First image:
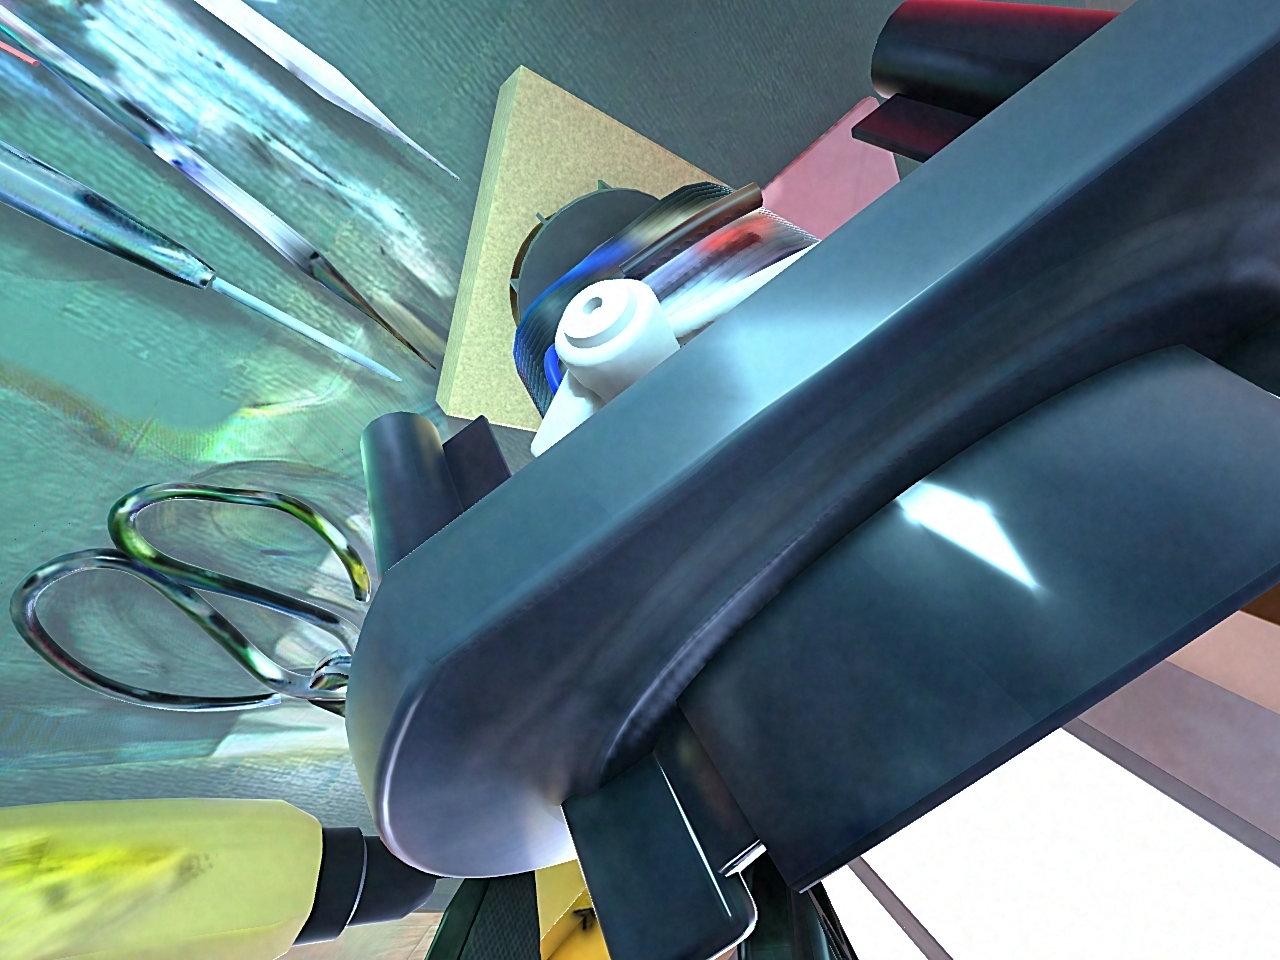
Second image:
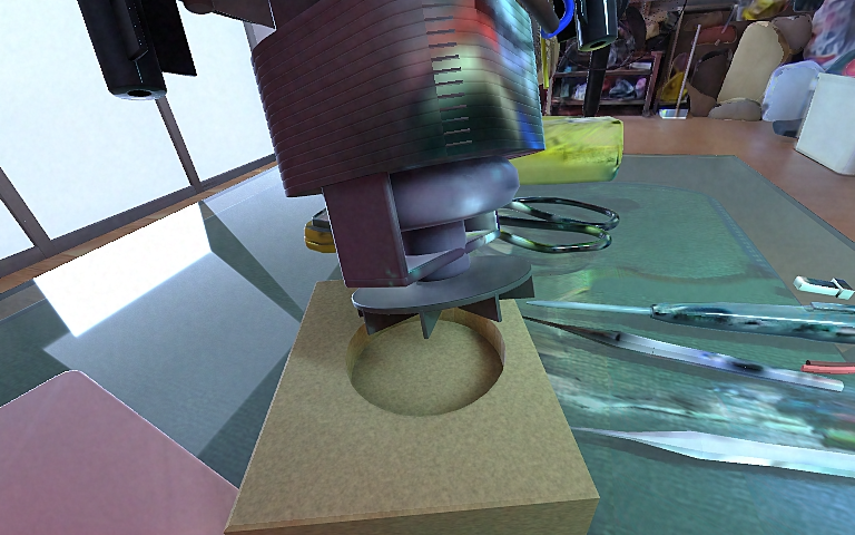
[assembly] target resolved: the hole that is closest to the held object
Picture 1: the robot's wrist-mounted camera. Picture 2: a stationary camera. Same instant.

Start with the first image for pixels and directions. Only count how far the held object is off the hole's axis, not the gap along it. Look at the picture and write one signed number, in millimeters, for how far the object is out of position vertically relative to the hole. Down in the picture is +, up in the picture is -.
-6.1 mm

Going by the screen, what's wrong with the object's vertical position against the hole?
It's high

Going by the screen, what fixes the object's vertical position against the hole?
Bring it lower

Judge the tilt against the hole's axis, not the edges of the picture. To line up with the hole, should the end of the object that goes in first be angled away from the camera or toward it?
away

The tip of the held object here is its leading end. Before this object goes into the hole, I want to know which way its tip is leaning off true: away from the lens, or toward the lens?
Toward the lens

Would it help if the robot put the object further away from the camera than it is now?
Yes

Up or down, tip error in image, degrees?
Up 21.4°

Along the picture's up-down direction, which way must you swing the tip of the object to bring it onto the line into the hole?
Downward
